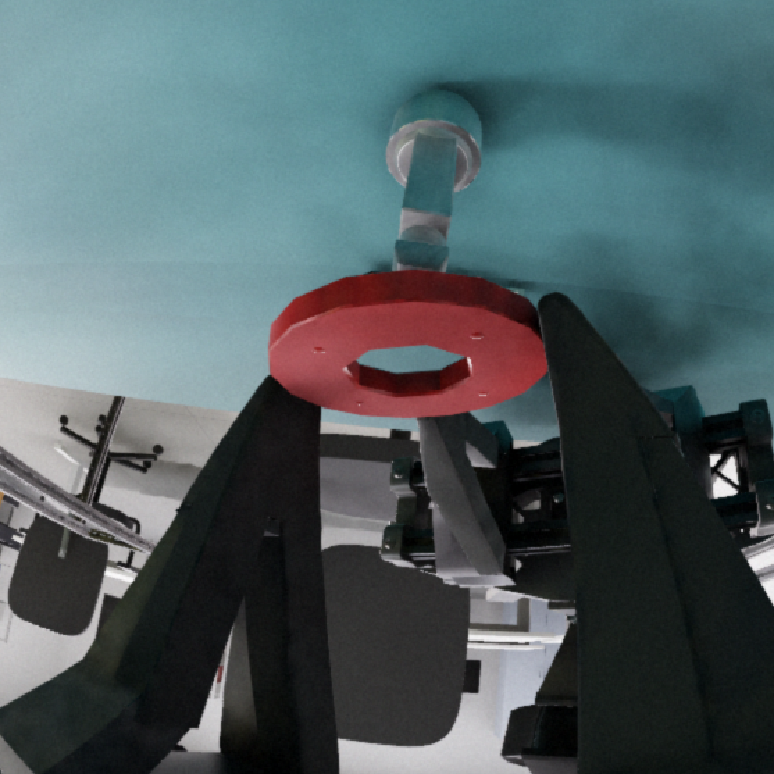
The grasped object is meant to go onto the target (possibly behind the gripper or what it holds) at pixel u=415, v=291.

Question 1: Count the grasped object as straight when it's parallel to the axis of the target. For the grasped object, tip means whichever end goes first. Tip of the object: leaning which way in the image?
Left

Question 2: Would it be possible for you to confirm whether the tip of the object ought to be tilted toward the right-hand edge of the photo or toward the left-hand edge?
It ought to be tilted toward the right-hand edge.

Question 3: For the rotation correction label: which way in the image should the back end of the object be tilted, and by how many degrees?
Left, 7°

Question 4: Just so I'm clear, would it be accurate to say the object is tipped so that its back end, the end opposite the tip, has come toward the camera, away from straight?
No

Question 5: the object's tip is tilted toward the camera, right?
yes

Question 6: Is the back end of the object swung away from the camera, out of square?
Yes
